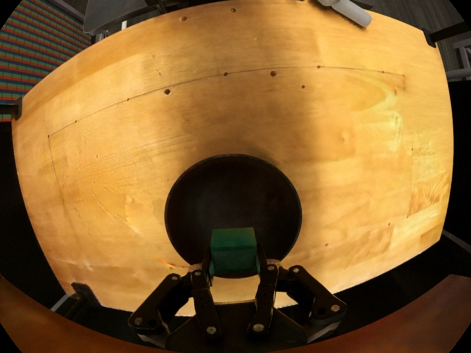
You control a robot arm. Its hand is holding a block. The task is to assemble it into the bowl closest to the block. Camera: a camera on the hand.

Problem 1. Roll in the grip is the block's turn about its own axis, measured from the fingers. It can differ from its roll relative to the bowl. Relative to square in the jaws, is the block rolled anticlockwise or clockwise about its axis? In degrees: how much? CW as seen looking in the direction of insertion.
1.9° clockwise

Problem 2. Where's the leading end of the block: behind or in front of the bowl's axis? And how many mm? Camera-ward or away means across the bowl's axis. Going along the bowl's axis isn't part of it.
0.8 mm behind

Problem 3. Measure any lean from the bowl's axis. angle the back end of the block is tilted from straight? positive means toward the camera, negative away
-8.7°

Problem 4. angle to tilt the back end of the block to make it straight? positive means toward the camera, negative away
+8.7°

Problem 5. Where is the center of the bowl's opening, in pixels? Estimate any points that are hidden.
(233, 226)

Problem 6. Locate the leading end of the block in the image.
(233, 242)

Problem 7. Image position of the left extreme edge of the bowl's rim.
(166, 223)

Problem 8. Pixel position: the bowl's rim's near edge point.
(233, 156)

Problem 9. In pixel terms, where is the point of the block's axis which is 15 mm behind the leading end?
(234, 252)

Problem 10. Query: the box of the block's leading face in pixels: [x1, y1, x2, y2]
[212, 226, 253, 255]

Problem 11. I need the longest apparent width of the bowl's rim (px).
133

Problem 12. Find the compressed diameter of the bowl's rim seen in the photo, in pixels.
120

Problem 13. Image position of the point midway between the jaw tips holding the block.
(234, 250)

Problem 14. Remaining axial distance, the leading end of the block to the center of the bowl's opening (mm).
Unclear at this size: about 31 to 54 mm. A closer look would help.

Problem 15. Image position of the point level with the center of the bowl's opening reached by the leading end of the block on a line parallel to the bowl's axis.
(233, 226)
